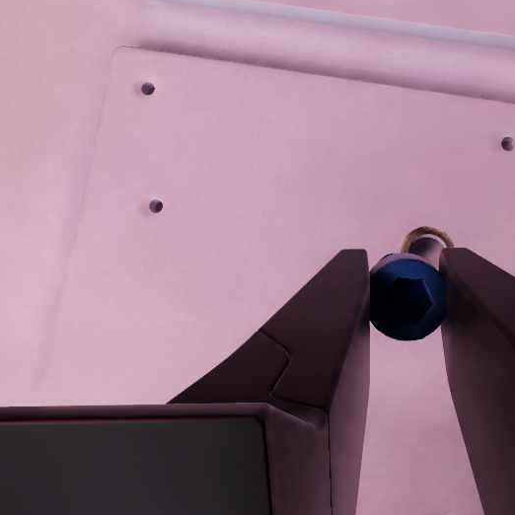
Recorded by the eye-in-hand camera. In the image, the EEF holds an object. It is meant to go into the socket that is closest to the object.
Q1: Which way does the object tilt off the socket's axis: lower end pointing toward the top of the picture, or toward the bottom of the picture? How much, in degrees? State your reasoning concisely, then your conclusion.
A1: Lower end at (395, 274)
20 mm back along its center line: (403, 291)
If it were straight, that would be at (392, 268)
The difference has a component of 23.3 px toward the bottom of the picture
At about 6.28 px/mm, that's 23.3 / 6.28 = 3.7 mm
Its rear end leans asin(3.7 / 20) = 11° that way, so its lower end points toward the top of the picture
Final answer: Up, 11°
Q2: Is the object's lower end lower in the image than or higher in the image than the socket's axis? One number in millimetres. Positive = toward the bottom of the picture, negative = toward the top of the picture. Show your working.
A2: Lower end at (395, 274), socket at (428, 253)
Gap along the axis ≈ 34.9 mm
Pushed straight in, it lands at (397, 280)
Its miss has a component of 27.6 px toward the bottom of the picture
Scale that way ≈ 4.21 px/mm
Offset = 27.6 / 4.21 = 6.6 mm
Final answer: 6.6
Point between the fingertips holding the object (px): (396, 280)
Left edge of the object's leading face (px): (373, 274)
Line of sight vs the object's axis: 9°
